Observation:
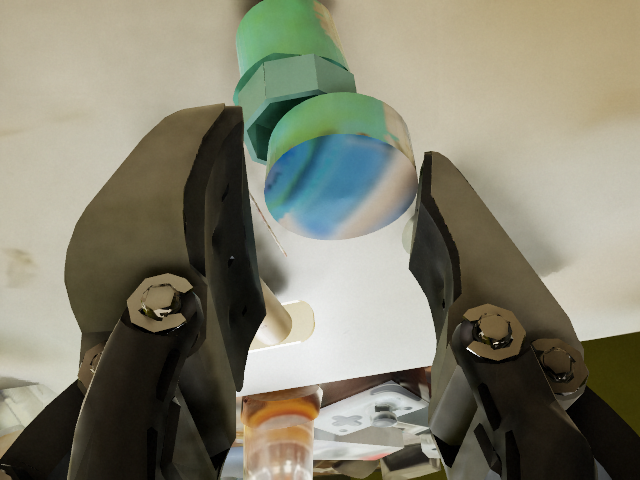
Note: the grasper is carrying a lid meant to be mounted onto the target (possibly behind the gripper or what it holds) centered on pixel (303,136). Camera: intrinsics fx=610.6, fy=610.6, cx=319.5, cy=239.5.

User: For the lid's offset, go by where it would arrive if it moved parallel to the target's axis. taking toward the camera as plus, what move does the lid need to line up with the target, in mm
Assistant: +1.1 mm

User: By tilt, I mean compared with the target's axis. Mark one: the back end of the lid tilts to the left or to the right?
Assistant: left

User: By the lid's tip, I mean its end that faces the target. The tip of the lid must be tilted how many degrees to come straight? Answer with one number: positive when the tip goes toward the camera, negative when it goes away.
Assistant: +10°

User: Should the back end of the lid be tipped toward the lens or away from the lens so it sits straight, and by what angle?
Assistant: Away from the lens, 10°

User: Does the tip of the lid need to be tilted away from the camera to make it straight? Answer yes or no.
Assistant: no

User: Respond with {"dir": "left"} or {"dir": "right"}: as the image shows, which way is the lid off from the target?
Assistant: {"dir": "right"}
